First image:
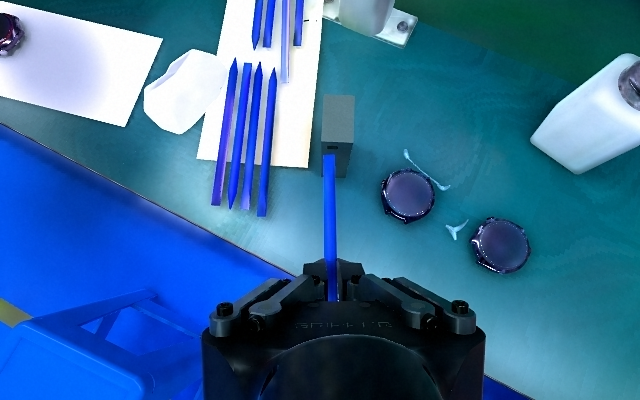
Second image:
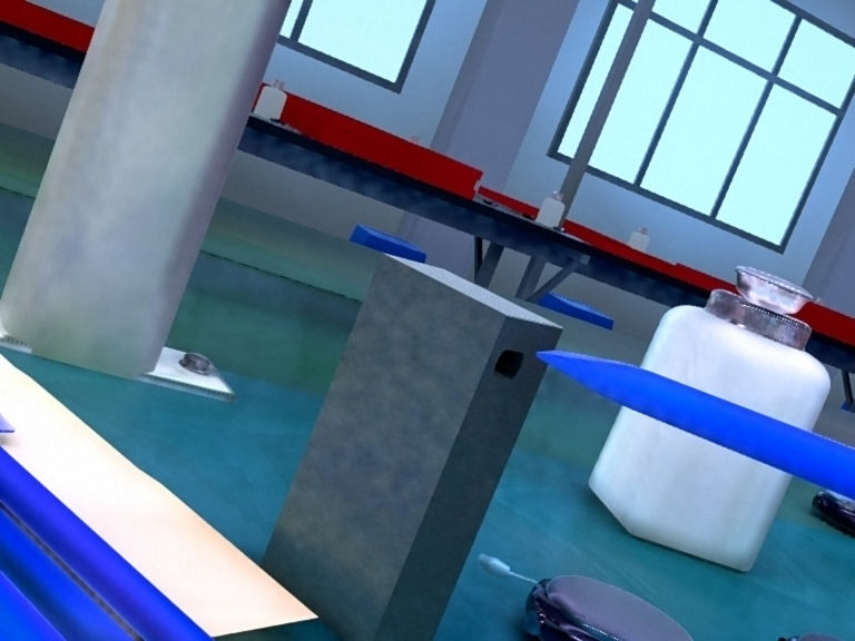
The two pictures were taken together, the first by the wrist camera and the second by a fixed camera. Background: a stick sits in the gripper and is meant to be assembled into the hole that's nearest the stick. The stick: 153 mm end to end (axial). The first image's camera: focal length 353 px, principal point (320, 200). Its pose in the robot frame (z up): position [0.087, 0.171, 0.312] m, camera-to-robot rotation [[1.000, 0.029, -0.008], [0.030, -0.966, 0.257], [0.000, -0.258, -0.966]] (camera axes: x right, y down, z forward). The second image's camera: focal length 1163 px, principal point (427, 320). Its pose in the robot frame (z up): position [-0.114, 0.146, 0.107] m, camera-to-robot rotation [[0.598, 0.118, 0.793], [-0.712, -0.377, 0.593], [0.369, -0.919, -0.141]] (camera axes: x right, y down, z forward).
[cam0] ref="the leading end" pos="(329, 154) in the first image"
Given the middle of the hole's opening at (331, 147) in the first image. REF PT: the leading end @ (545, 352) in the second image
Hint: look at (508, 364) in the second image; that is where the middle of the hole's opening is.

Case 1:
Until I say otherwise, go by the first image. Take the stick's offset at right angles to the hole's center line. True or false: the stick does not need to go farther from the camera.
False
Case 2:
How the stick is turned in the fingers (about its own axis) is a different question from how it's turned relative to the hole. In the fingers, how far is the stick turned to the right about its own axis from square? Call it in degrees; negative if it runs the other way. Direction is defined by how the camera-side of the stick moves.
-8
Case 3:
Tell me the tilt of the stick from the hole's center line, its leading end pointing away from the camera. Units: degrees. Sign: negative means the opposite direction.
+5
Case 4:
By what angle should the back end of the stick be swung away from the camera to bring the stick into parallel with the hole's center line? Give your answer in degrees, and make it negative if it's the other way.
+5
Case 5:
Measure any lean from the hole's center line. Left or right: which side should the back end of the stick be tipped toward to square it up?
Left
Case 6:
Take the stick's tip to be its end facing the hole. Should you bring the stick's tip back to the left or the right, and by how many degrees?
The right, 3°
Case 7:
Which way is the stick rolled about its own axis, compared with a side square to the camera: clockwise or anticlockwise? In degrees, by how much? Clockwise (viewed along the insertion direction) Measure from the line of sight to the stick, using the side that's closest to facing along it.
Hard to tell from this view: somewhere between 14° clockwise and 27° anticlockwise. I'd look again from closer, or from another side.
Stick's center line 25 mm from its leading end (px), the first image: (329, 187)
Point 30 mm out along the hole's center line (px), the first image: (330, 186)
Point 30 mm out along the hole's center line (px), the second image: (622, 425)
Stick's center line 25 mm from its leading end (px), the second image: (651, 394)
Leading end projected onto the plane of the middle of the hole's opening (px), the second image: (514, 337)
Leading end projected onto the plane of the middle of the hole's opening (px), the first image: (329, 144)
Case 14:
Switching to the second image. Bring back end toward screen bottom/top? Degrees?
Toward screen bottom, 5°
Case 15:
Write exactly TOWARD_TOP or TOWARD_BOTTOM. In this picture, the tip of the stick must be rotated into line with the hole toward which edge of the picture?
TOWARD_TOP
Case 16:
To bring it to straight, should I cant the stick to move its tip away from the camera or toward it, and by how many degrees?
Tip away from the camera, 2°
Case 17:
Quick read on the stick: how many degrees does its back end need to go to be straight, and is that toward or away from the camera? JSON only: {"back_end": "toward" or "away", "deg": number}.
{"back_end": "toward", "deg": 2}
